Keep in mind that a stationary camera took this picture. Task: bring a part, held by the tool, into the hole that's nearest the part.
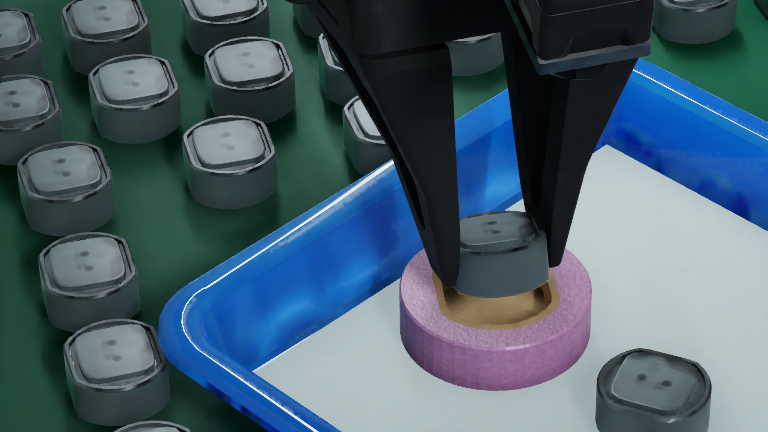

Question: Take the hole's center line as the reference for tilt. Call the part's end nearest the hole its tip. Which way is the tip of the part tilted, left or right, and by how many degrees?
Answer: Right, 5 degrees
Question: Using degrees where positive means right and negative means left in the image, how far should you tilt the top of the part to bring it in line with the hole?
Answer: 5°
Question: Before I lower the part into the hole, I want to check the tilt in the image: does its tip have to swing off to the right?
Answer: No
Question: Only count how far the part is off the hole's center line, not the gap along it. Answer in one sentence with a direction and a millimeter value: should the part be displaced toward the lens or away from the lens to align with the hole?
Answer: It should be displaced 2.6 mm away from the lens.
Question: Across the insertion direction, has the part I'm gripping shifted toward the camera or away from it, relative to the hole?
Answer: It has shifted toward the camera.
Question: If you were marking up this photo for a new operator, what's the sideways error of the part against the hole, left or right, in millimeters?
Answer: Right, 0.9 mm
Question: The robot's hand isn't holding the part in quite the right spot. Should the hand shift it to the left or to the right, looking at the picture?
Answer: It should shift it to the left.
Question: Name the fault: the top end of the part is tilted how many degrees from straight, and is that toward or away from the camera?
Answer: 16 degrees away from the camera
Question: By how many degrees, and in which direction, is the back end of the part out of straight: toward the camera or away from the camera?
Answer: 16°, away from the camera
